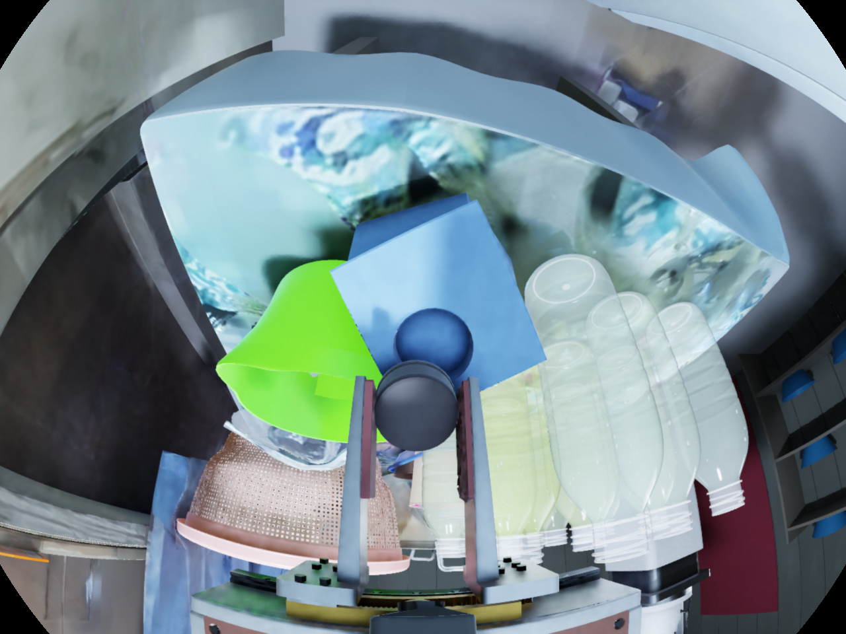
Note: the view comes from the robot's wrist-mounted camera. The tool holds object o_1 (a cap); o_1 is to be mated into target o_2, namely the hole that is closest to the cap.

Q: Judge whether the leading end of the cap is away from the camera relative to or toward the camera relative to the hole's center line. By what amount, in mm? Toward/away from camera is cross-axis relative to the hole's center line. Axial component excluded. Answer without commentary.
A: away, 20.7 mm

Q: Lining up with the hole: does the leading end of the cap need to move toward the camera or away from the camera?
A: toward
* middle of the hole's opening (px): (433, 348)
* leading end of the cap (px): (415, 396)
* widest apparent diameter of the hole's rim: 80 px
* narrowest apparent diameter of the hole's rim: 77 px
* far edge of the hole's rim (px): (431, 386)
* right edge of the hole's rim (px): (473, 349)
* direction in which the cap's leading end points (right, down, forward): [-0.04, -0.14, 0.99]
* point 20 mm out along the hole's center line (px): (434, 360)
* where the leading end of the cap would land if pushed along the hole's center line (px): (415, 393)
